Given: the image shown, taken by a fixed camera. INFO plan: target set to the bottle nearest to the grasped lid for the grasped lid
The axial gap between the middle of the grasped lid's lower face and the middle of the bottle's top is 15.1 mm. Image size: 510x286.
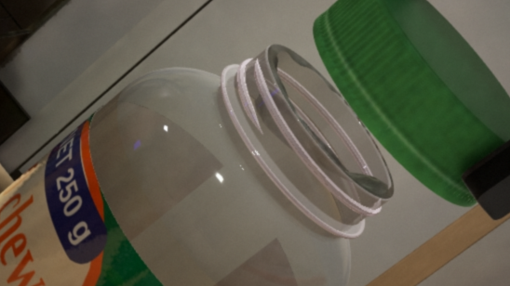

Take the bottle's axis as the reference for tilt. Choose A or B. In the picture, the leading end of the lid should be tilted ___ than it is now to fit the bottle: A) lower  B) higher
B

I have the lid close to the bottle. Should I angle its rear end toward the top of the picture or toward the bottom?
Bottom

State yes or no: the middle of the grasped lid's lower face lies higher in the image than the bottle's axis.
no

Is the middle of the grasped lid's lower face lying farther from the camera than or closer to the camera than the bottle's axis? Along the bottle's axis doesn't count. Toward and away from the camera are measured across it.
closer

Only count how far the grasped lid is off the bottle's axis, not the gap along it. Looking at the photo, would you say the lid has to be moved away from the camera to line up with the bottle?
Yes

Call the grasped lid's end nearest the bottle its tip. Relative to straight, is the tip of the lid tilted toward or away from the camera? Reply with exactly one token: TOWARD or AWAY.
AWAY

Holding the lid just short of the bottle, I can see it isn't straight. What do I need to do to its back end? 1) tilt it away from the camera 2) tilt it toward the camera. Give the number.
1
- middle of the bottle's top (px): [332, 120]
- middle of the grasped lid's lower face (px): [396, 110]
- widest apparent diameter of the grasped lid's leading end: 243 px
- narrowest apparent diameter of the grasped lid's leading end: 62 px
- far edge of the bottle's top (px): [351, 107]
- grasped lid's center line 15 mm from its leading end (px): [443, 70]
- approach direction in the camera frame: [-0.75, 0.59, 0.29]
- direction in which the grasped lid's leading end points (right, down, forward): [-0.71, 0.61, 0.34]
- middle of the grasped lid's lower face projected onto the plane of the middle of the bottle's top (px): [348, 147]
